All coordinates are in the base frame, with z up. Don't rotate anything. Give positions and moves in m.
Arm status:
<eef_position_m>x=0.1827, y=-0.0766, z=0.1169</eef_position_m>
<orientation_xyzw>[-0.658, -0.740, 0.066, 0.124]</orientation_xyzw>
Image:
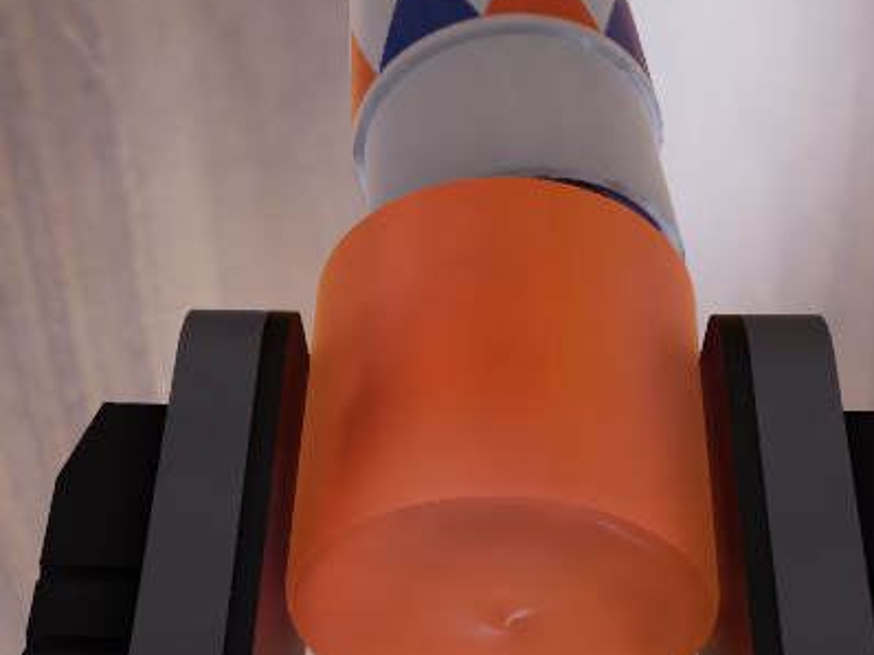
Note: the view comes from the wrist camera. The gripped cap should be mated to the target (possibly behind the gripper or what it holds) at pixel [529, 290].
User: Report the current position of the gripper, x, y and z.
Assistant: x=0.1827, y=-0.0766, z=0.1169
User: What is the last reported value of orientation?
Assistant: [-0.658, -0.740, 0.066, 0.124]
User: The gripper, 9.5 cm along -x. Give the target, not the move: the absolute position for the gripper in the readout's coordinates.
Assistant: x=0.0877, y=-0.0766, z=0.1169
